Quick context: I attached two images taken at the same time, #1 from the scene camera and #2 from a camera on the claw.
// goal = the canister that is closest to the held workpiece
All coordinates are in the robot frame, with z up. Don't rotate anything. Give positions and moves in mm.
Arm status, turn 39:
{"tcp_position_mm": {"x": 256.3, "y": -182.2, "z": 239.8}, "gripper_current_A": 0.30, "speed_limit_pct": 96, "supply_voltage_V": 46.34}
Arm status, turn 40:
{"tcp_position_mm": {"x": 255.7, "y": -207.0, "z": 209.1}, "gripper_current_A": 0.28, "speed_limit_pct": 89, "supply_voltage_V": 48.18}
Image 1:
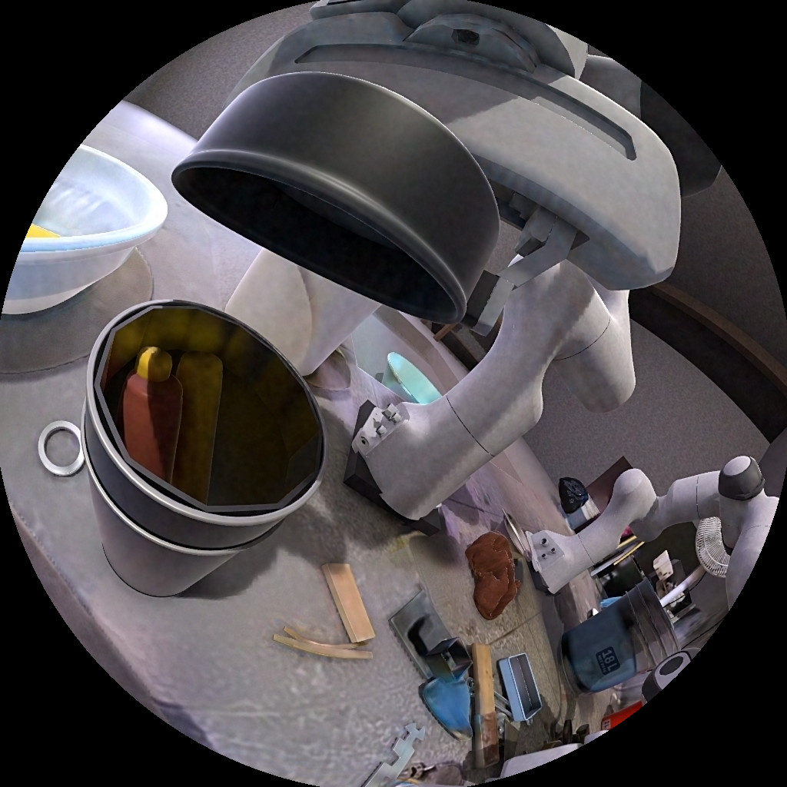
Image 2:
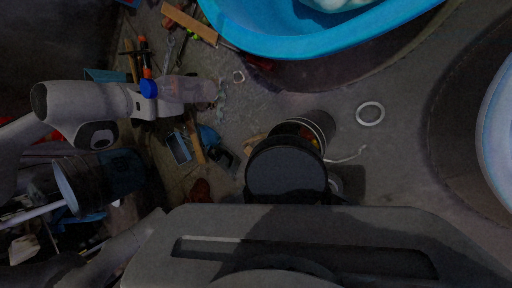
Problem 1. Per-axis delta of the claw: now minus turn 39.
{"x": -0.6, "y": -24.8, "z": -30.7}

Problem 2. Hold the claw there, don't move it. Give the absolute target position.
{"x": 255.7, "y": -207.0, "z": 209.1}
